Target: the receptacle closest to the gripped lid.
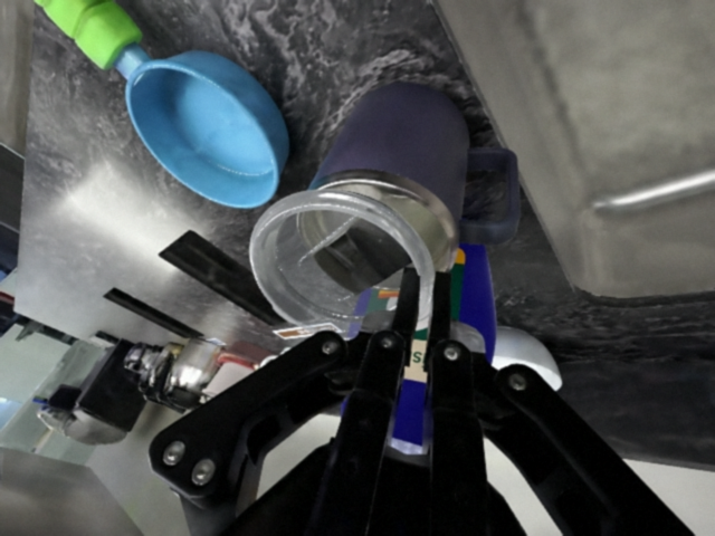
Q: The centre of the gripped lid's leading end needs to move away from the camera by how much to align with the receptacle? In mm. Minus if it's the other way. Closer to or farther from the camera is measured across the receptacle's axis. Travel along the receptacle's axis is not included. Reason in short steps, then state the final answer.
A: Leading end at (345, 260), receptacle at (372, 246)
Gap along the axis ≈ 17.5 mm
Pushed straight in, it lands at (355, 235)
Its miss has a component of 4.9 px toward the camera
Scale that way ≈ 1.15 px/mm
Offset = 4.9 / 1.15 = 4.3 mm
Answer: 4.3
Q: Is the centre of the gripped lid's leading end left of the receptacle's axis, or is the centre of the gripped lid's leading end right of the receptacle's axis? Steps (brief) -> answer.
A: Leading end at (345, 260), receptacle at (372, 246)
Gap along the axis ≈ 17.5 mm
Pushed straight in, it lands at (355, 235)
Its miss has a component of 20.1 px left
Scale that way ≈ 1.83 px/mm
Offset = 20.1 / 1.83 = 11.0 mm
Answer: Left
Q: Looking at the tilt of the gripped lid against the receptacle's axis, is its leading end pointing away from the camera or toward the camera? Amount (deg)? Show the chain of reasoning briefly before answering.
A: If it were straight, the gripped lid would be seen about 56° from end-on
It's seen about 40° from end-on
Its back end leans 56 - 40 = 16° toward the camera, so its leading end points away from the camera
Answer: 16° away
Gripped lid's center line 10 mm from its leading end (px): (340, 272)
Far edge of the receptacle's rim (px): (357, 283)
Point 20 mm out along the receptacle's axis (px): (362, 275)
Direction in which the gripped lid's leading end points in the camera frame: [0.21, -0.61, 0.76]
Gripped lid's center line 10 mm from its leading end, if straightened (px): (339, 276)
